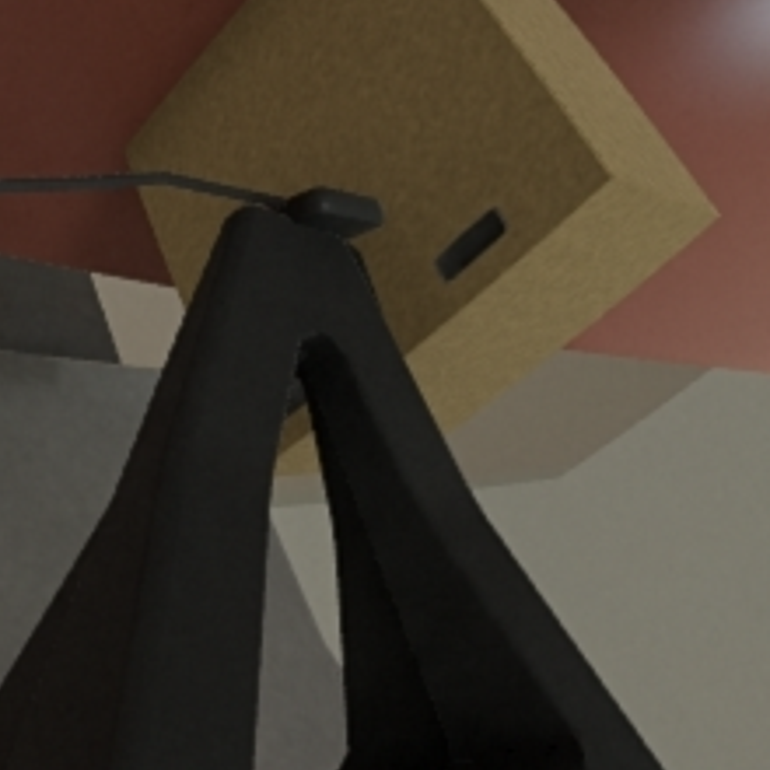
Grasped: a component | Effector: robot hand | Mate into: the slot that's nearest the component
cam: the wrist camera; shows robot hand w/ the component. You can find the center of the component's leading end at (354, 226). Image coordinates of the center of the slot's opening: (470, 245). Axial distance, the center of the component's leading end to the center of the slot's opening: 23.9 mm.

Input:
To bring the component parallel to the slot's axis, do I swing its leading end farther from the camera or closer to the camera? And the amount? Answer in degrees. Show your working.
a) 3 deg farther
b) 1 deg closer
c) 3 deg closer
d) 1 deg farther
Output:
If it were straight, the component would be seen about 41° from end-on
It's seen about 44° from end-on
Its back end leans 44 - 41 = 3° farther from the camera, so its leading end points closer to the camera
Final answer: a
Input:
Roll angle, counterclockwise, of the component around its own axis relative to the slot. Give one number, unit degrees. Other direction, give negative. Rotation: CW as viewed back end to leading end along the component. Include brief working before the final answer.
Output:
Across its leading end, its midline runs from (352, 212) to (355, 240)
Matched to the slot, that would run from (348, 214) to (359, 237)
So it's rolled about 22° clockwise
Final answer: -22
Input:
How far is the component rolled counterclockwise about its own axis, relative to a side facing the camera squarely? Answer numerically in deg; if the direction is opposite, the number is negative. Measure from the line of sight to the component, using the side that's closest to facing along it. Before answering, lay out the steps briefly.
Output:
Across its leading end, its midline runs from (352, 212) to (355, 240)
Square to the camera, that would run from (356, 211) to (351, 240)
So it's rolled about 24° counterclockwise
Final answer: 24
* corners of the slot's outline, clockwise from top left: (433, 259), (492, 206), (507, 230), (447, 283)
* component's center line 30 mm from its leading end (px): (136, 183)
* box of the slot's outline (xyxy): [433, 206, 507, 283]
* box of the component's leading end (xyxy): [319, 198, 391, 252]
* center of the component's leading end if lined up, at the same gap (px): (354, 224)
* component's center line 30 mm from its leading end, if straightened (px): (146, 186)
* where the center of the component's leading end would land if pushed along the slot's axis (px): (469, 247)
